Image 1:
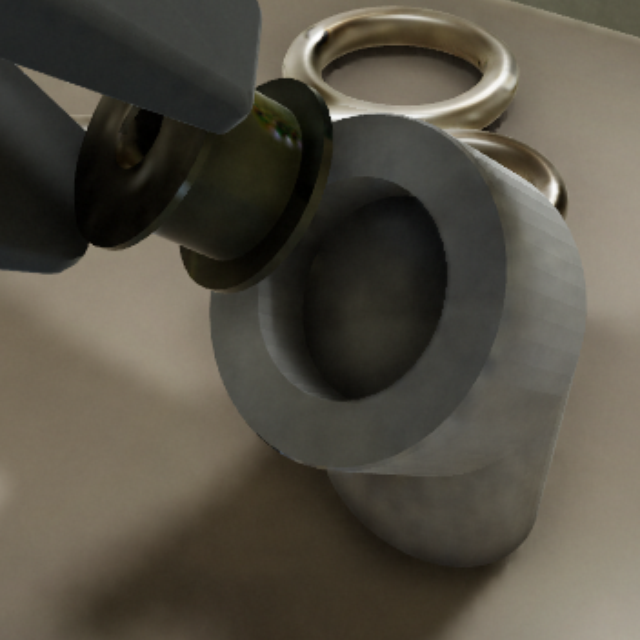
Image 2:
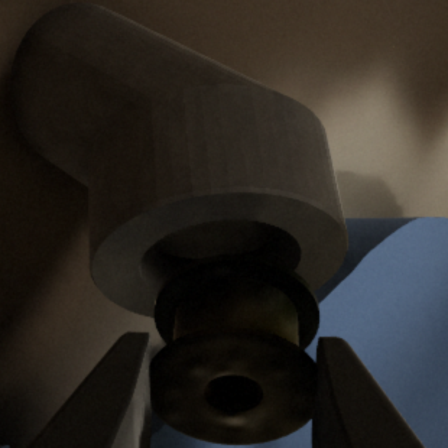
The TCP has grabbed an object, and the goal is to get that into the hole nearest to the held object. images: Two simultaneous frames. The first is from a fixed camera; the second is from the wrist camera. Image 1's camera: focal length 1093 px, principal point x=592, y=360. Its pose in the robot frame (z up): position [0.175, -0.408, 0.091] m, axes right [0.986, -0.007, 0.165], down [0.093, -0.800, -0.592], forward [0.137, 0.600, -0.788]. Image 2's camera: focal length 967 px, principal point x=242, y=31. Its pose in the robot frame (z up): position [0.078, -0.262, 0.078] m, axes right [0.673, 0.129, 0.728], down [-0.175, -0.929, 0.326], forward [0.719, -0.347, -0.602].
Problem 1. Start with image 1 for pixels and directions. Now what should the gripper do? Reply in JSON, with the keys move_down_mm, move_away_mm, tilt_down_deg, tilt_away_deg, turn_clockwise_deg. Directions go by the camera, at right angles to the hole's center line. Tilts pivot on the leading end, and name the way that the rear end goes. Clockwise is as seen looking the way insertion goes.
{"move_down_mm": 6.0, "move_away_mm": -4.7, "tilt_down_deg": 4, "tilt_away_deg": -16, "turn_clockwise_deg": 0}
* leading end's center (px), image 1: x=256, y=186
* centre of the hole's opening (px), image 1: x=348, y=287
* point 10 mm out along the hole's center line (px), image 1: x=280, y=266
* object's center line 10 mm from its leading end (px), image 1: x=157, y=138
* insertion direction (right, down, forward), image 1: [0.40, 0.13, 0.91]
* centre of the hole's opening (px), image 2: x=220, y=263
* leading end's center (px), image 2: x=236, y=312
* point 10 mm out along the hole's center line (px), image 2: x=228, y=332
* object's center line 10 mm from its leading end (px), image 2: x=234, y=381
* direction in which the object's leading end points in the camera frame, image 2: [0.03, -0.55, 0.83]
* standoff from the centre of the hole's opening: 11.1 mm
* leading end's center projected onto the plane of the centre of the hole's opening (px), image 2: x=227, y=234
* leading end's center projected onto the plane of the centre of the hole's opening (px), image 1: x=332, y=216
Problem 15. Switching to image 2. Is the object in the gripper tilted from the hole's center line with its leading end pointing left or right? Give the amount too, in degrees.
right, 7 deg
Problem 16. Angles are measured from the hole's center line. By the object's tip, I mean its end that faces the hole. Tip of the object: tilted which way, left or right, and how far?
7° to the right
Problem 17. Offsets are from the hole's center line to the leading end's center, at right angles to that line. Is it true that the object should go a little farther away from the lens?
Yes
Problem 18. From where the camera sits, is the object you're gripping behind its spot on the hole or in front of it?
In front
